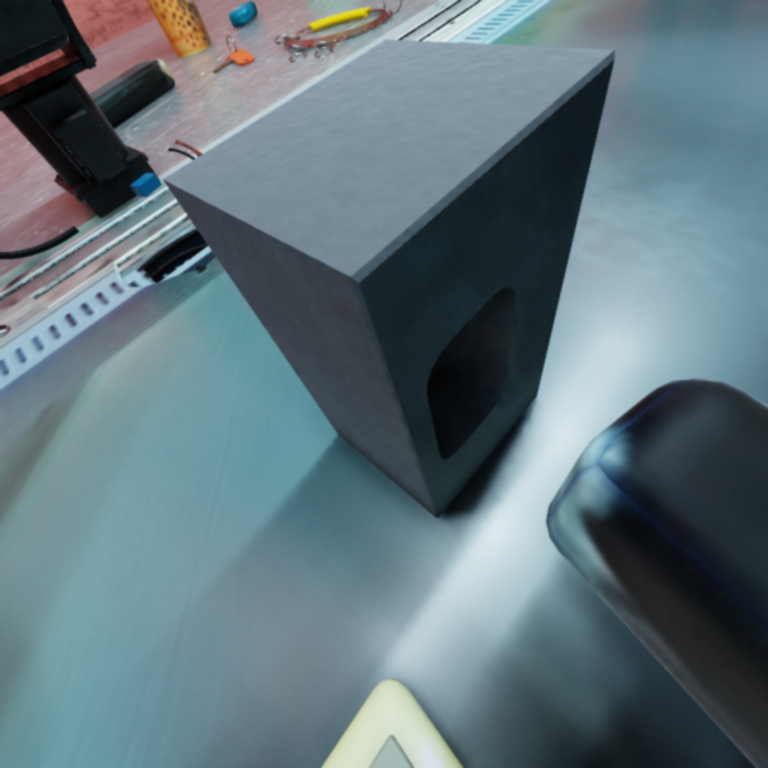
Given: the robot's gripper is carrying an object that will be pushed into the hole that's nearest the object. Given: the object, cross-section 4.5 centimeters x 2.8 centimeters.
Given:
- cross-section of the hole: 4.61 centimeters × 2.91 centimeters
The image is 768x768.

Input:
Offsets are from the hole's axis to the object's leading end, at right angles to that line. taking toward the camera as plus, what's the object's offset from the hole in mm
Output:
+3.5 mm
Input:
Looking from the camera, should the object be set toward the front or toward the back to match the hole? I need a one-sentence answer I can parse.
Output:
It should be set toward the back.
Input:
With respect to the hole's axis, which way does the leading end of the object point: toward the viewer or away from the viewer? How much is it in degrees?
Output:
Away, 5 deg
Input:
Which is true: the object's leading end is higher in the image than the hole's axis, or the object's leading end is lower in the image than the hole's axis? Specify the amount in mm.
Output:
Higher, 0.5 mm
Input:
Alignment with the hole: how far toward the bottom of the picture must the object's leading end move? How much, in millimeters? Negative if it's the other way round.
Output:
0.5
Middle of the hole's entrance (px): (474, 385)
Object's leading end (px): (594, 453)
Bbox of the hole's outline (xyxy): [426, 288, 514, 459]
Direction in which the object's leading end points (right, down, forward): [-0.55, -0.64, 0.54]
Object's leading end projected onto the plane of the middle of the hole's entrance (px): (471, 380)
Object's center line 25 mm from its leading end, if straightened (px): (754, 547)
